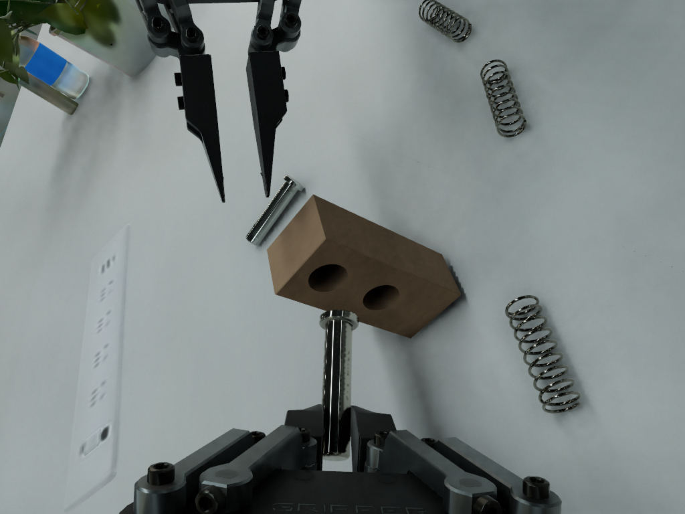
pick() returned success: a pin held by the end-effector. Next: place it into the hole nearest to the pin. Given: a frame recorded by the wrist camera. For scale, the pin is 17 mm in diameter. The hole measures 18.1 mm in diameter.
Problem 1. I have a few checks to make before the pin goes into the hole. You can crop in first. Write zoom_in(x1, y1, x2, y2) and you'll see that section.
zoom_in(280, 230, 520, 470)
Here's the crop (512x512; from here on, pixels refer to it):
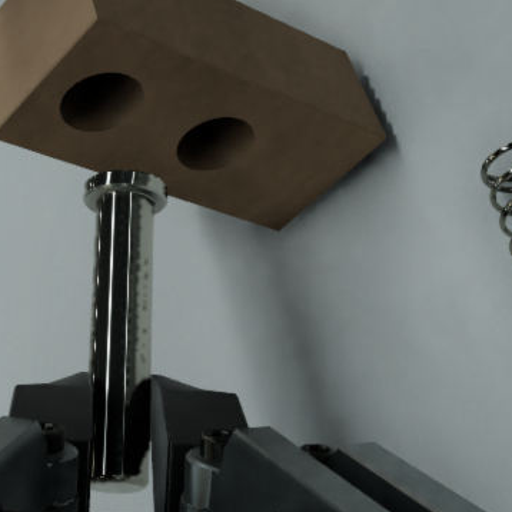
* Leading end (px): (125, 186)
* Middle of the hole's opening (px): (102, 102)
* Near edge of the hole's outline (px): (94, 74)
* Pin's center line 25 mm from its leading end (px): (121, 306)
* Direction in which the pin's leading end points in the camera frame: [0.03, -0.86, 0.51]
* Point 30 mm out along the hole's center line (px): (133, 216)
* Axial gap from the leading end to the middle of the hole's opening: 19 mm
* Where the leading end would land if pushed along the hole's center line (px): (107, 118)
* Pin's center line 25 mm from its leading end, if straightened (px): (153, 290)
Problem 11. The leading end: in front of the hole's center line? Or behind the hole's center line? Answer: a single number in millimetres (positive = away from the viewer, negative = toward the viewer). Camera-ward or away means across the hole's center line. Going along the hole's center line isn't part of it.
5
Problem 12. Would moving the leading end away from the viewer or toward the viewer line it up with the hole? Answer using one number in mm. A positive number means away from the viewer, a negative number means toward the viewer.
-5
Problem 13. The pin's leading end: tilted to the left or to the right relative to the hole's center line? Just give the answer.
Right
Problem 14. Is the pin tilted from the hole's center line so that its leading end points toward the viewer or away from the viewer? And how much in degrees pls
11° toward
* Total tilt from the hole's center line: 19°
